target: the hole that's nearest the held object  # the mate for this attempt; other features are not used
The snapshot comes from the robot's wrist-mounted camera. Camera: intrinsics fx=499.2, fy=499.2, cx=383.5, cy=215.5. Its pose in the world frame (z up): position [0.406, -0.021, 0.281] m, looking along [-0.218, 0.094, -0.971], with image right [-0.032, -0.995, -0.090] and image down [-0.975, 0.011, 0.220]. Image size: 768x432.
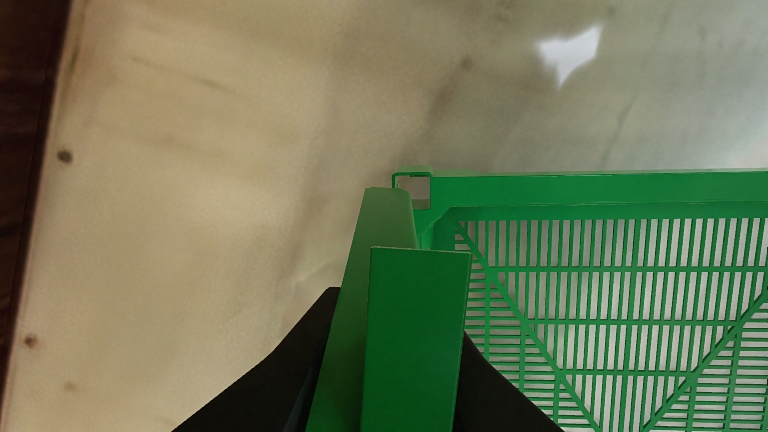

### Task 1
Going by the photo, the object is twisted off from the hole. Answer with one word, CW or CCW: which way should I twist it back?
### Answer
CCW
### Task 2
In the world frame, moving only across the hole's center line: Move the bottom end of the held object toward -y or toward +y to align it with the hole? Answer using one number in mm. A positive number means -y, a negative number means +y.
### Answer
10.9
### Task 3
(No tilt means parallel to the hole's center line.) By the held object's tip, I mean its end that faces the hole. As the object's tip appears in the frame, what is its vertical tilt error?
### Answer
Tip tilted up
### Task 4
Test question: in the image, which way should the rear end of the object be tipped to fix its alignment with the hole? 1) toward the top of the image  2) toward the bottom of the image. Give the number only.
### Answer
1
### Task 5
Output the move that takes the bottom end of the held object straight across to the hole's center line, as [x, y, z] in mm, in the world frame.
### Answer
[3.3, -10.9, 0.0]
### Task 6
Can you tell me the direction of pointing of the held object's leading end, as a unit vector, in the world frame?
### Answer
[0.05, 0.07, -1.00]
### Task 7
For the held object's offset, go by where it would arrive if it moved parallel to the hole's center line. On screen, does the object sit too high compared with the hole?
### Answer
No
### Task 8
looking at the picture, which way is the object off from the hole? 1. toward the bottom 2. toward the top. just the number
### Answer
1
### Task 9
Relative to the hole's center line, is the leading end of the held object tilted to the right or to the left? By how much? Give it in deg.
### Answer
4° left
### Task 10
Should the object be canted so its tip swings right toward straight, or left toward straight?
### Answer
Right
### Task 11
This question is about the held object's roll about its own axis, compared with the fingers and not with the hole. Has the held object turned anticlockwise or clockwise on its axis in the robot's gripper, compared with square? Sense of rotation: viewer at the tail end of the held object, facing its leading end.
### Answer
clockwise
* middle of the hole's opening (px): [412, 192]
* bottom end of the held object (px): [387, 204]
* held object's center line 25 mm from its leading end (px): [386, 220]
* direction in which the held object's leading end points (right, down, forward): [0.02, -0.27, 0.96]
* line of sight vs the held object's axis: 14°
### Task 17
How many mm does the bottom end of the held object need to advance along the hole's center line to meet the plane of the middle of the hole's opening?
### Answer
Hard to tell from nearly end-on: about 0 to 15 mm. A side view would settle it.
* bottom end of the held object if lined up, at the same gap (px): [411, 197]
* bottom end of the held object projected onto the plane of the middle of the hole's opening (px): [389, 200]
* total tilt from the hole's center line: 5°
